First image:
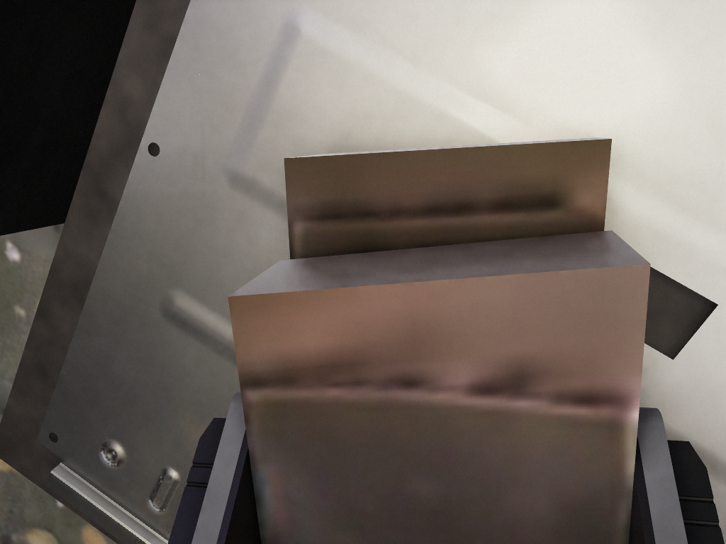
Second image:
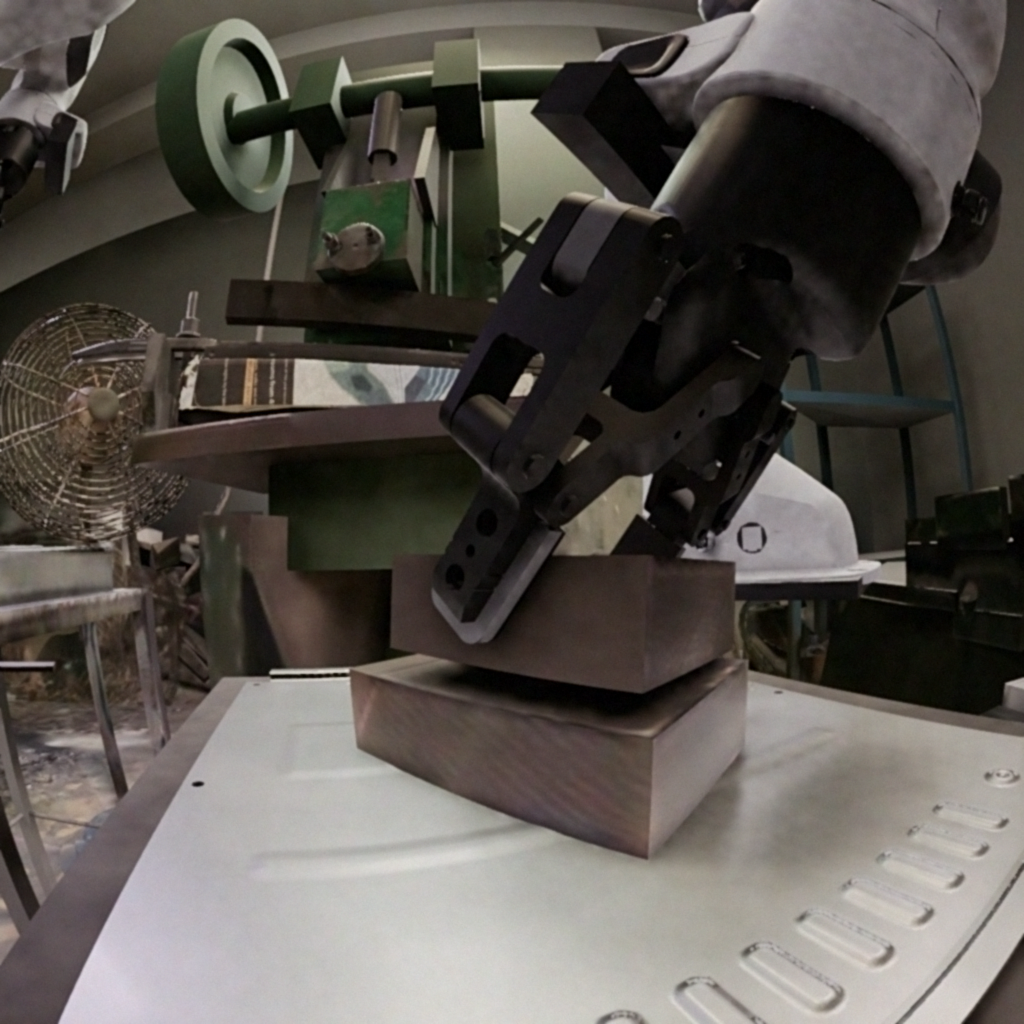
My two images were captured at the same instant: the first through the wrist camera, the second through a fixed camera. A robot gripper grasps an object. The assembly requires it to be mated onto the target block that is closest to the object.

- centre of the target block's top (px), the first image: x=434, y=377
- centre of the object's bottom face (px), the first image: x=439, y=414
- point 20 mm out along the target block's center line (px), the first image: x=419, y=413
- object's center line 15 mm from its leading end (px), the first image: x=434, y=447
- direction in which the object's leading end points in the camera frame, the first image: [0.20, -0.25, 0.95]
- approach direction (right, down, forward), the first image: [0.28, -0.23, 0.93]
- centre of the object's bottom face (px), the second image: x=561, y=652
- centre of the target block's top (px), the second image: x=541, y=670
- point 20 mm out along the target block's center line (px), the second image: x=539, y=610
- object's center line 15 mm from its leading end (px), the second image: x=563, y=606
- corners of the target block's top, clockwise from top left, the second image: x=344, y=667, x=490, y=637, x=750, y=658, x=653, y=740
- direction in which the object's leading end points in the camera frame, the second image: [-0.03, 0.99, -0.11]
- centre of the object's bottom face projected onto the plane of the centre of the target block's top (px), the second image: x=562, y=671
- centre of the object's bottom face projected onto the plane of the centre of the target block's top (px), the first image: x=443, y=402

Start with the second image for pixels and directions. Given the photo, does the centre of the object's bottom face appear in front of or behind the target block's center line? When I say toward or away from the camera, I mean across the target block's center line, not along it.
in front

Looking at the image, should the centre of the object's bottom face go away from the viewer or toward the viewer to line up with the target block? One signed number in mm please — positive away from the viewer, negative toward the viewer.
2

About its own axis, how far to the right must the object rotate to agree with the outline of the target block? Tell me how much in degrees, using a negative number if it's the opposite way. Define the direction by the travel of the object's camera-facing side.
-1

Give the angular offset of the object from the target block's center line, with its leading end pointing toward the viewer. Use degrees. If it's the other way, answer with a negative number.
3

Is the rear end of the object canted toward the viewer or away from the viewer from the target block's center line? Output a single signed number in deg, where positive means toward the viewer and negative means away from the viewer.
-3

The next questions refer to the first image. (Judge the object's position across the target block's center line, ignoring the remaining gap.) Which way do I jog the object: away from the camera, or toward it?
toward
